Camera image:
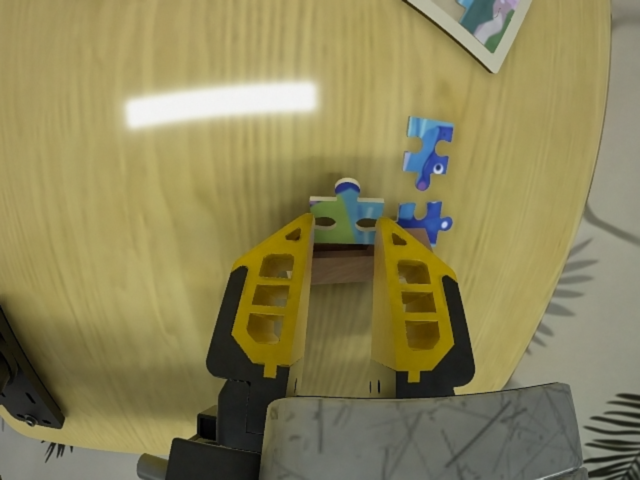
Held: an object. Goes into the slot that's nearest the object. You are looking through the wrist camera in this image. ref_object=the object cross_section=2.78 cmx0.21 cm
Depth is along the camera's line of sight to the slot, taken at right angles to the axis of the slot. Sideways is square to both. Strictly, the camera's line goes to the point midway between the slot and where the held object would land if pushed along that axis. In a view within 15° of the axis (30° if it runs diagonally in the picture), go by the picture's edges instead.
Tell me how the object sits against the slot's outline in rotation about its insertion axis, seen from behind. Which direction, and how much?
Clockwise, 11 degrees
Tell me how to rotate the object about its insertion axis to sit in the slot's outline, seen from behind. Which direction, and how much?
Counterclockwise, 11 degrees
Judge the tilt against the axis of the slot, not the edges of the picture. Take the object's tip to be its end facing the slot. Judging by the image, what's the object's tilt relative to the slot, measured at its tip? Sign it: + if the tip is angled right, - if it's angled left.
12°
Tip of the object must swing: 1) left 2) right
1
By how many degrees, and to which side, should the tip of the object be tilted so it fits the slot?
12° to the left
